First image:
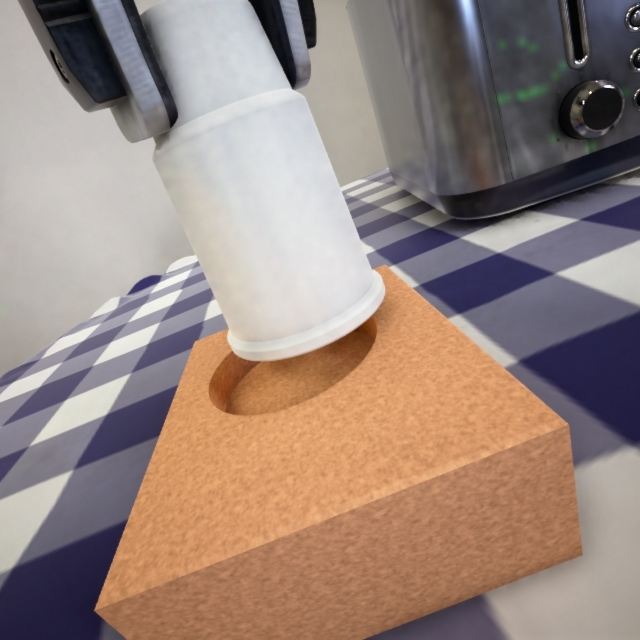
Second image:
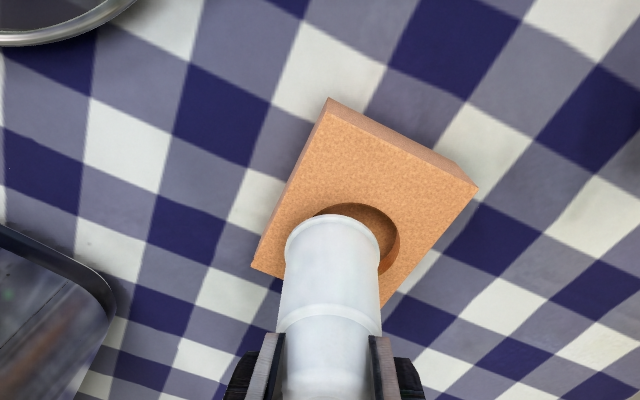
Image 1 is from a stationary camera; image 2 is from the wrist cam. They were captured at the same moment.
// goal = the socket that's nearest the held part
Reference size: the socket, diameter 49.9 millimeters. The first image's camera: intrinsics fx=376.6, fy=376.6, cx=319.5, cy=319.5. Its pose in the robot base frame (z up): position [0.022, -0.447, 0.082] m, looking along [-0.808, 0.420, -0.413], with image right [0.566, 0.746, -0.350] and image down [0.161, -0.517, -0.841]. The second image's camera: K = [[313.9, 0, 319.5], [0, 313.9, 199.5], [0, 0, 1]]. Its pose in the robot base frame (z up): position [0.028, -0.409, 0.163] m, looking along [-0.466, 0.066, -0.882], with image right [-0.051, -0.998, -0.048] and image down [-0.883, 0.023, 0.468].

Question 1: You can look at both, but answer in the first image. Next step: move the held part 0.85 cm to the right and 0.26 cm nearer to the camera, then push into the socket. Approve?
Not yet. That move goes the wrong way. Shift the held part 0.85 cm to the left and 0.26 cm nearer to the camera. Then push it straight in.
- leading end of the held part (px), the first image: (307, 314)
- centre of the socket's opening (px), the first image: (290, 351)
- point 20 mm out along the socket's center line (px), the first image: (261, 289)
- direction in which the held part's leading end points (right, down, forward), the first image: [0.35, 0.85, 0.40]
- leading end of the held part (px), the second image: (331, 253)
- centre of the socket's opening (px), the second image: (349, 246)
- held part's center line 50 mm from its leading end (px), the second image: (328, 344)
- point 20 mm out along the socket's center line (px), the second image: (351, 272)
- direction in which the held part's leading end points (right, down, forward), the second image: [0.06, -0.48, 0.88]
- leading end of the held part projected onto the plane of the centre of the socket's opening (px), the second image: (332, 244)
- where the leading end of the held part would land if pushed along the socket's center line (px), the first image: (316, 335)
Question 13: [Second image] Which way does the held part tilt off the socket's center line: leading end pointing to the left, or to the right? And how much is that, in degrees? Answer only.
right, 1°
